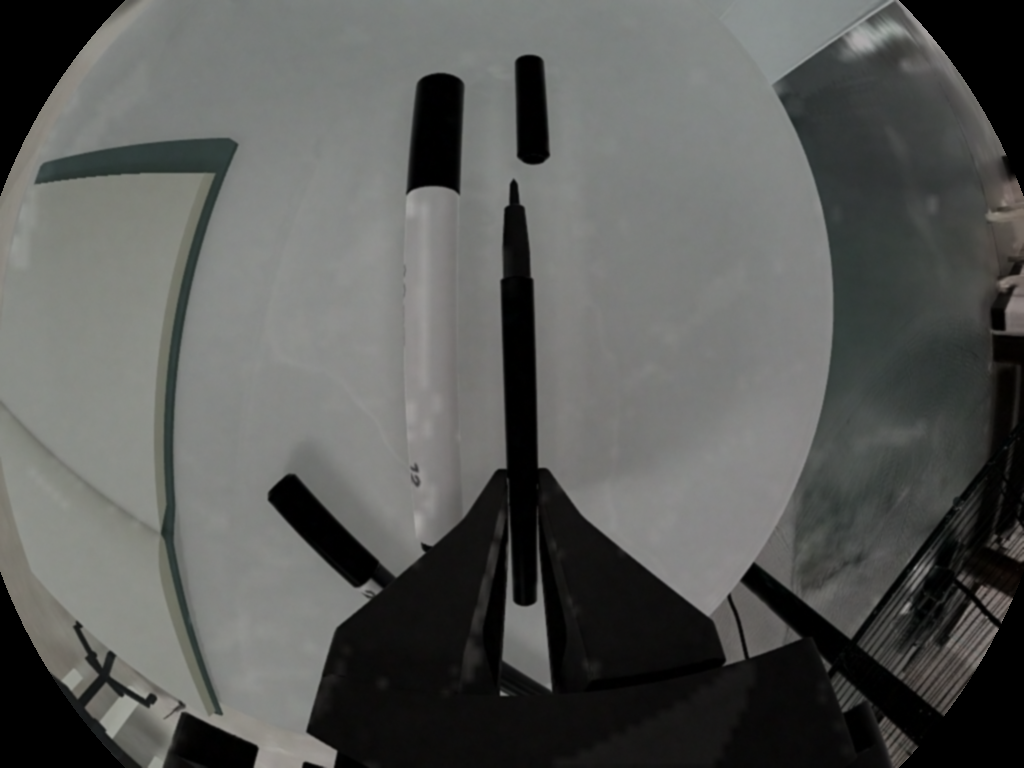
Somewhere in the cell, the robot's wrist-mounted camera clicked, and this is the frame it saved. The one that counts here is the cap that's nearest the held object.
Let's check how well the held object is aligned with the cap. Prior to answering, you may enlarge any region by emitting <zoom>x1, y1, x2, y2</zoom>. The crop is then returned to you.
<zoom>440, 110, 600, 270</zoom>
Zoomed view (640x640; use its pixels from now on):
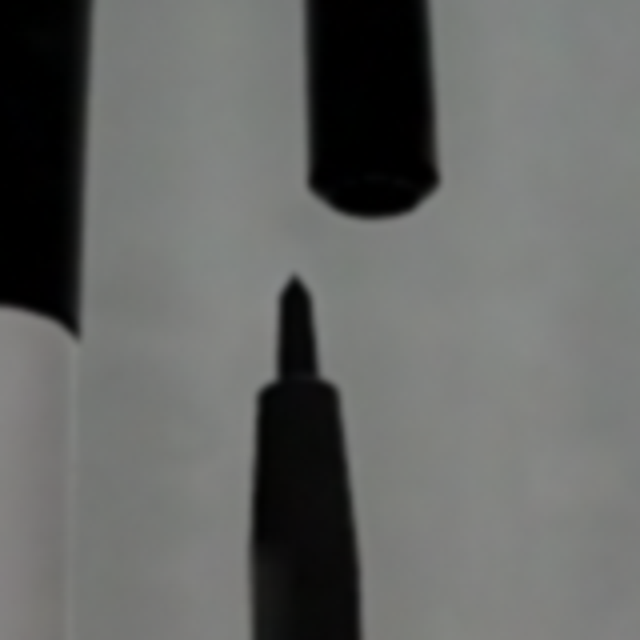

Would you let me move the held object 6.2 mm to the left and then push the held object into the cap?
No. That move goes the wrong way. Shift the held object 6.2 mm to the right. Then push it straight in.

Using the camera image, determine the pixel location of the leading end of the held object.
[294, 273]

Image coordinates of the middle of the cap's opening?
[374, 198]

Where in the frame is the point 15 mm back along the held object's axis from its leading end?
[300, 456]

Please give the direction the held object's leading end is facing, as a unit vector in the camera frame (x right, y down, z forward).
[-0.03, -0.99, -0.12]

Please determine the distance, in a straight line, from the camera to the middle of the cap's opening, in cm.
12.2 cm

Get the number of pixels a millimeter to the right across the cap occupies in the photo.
13.1

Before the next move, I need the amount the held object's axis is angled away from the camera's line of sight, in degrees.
66°

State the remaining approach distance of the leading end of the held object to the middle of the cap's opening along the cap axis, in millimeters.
6.9 mm

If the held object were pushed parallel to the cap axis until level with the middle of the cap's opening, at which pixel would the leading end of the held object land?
[292, 195]

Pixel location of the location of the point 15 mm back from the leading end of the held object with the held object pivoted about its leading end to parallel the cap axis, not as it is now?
[297, 455]
